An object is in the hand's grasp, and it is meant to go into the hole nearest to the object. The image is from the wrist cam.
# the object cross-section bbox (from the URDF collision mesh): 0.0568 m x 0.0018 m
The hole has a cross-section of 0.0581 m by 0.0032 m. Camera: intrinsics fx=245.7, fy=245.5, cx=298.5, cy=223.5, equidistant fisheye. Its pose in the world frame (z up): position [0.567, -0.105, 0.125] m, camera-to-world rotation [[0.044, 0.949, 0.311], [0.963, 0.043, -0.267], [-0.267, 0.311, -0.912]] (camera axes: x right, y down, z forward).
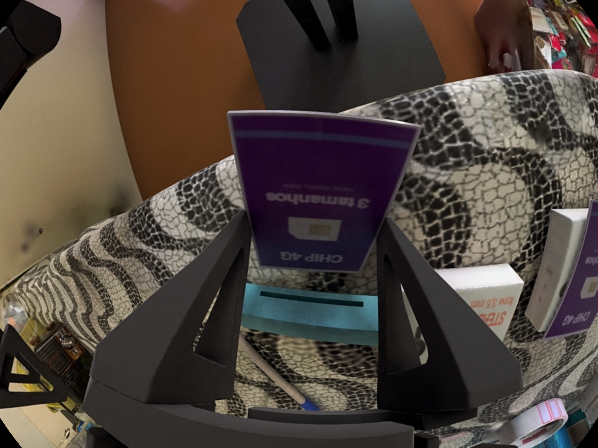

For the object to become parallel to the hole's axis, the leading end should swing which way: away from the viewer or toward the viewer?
toward
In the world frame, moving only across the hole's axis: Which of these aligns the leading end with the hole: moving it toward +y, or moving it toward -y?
+y
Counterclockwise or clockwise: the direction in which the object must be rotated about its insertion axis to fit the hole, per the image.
clockwise
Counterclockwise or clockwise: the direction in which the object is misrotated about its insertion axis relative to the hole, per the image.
counterclockwise
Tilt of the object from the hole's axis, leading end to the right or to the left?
left
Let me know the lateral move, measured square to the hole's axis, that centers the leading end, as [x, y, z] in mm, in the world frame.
[6.9, 2.0, 13.7]
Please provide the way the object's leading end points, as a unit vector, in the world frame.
[0.83, -0.20, -0.52]
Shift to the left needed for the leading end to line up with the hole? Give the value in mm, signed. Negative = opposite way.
+4.1
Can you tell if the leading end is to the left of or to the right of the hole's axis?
right
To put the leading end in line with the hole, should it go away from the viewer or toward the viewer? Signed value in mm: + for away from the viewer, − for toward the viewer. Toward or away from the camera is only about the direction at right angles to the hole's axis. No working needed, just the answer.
-15.0
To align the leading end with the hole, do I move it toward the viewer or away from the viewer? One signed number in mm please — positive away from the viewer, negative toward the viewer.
-15.0
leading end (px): (310, 269)
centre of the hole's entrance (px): (309, 299)
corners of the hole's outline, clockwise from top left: (261, 290), (363, 301), (363, 306), (259, 295)
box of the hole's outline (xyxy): [259, 290, 363, 306]
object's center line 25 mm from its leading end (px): (312, 245)
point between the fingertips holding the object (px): (315, 222)
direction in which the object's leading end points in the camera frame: [-0.02, 0.61, 0.79]
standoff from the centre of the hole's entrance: 6.4 mm
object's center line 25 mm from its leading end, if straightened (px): (303, 240)
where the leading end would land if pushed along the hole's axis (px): (311, 275)
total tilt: 13°
